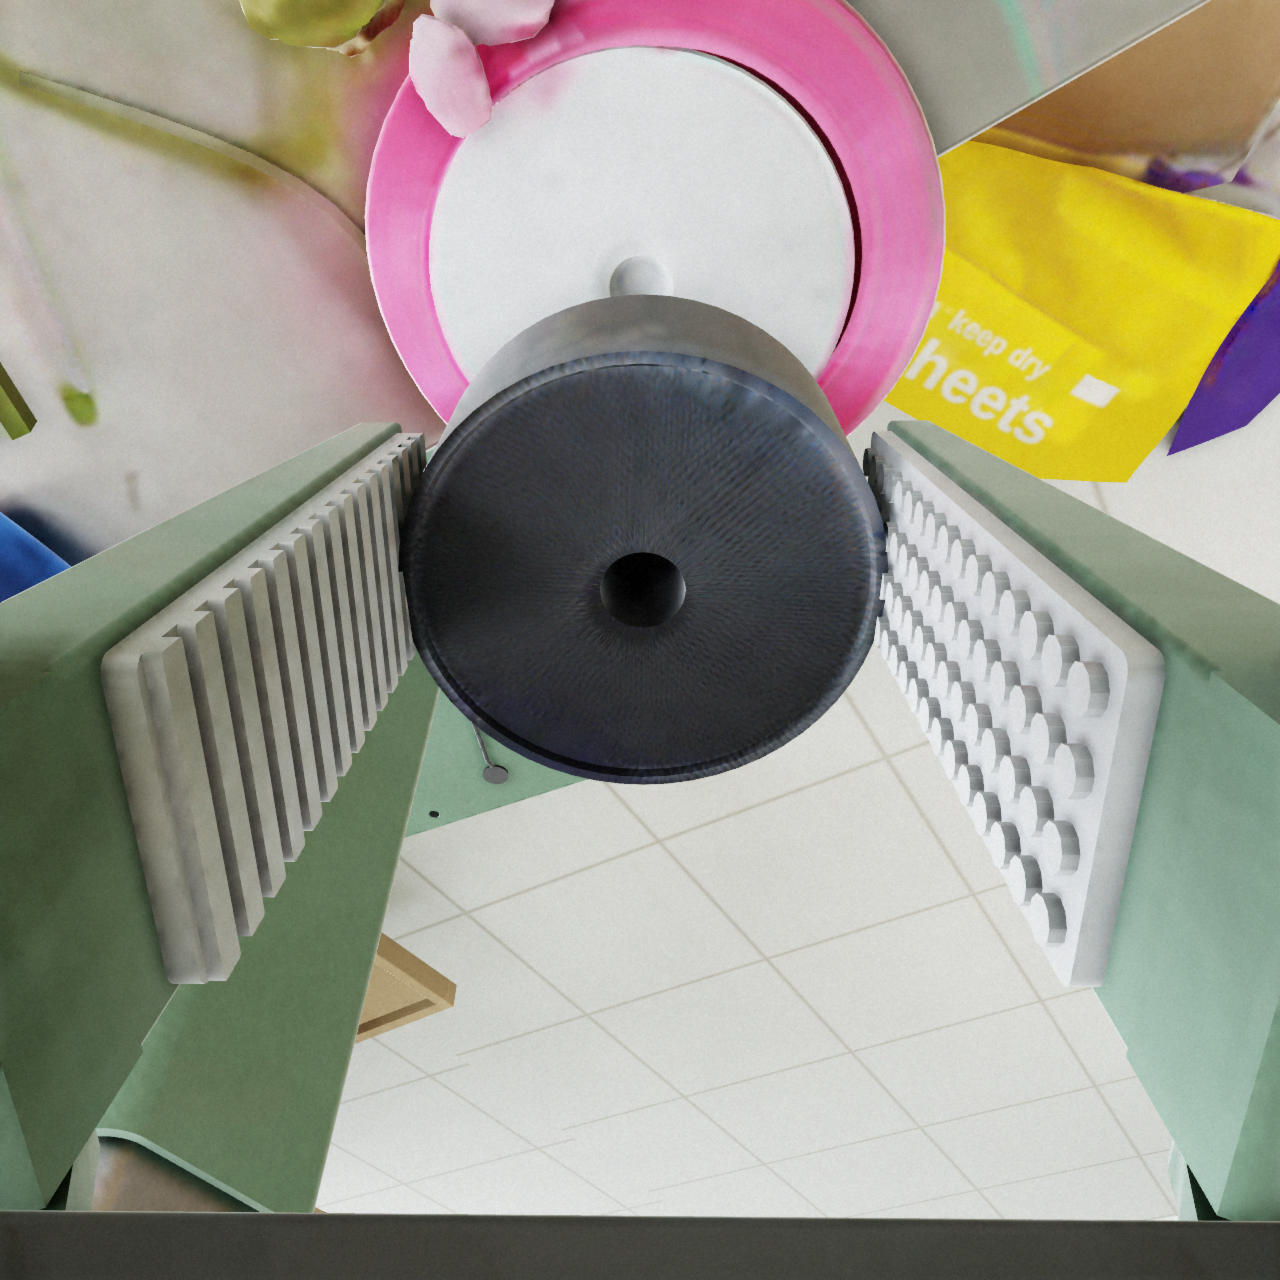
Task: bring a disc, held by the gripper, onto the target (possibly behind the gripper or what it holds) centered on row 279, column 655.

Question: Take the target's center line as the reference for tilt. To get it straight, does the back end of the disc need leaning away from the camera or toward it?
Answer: Away from the camera
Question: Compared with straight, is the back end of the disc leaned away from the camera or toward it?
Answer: Toward the camera
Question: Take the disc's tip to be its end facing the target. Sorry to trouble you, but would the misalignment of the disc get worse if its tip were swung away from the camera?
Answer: Yes
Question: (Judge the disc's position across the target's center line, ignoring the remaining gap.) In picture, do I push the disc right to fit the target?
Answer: Yes
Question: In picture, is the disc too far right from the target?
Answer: No
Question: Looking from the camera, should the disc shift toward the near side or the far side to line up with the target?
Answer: Near side
